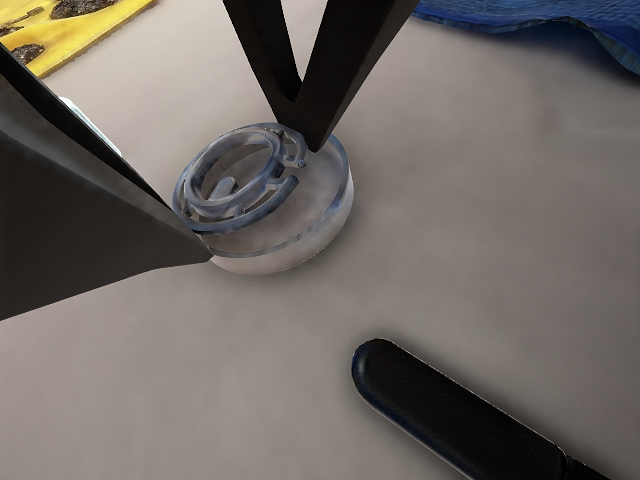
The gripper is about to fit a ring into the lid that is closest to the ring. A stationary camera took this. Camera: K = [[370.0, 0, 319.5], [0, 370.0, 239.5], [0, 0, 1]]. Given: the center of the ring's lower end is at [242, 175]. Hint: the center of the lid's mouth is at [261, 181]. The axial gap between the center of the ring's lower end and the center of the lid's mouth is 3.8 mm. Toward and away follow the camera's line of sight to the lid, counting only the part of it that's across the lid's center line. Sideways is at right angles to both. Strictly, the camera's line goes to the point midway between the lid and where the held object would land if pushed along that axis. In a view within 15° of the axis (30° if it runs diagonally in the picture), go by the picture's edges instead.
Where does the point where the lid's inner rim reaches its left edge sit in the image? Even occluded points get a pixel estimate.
[186, 223]
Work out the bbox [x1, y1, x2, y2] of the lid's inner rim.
[183, 124, 343, 252]
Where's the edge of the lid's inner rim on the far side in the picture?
[235, 139]
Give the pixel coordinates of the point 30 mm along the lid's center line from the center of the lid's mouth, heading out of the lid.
[205, 81]
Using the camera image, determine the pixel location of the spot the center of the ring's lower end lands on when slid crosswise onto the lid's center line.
[255, 171]
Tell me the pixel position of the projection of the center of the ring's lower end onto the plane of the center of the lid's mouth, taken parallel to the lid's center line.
[248, 184]
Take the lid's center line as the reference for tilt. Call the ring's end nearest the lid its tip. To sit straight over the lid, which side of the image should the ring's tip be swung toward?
Left
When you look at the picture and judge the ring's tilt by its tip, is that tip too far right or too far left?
The tip is too far right.
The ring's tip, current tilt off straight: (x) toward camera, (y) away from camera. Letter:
x
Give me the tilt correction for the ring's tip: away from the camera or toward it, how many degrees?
Away from the camera, 6°
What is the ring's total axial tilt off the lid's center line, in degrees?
7
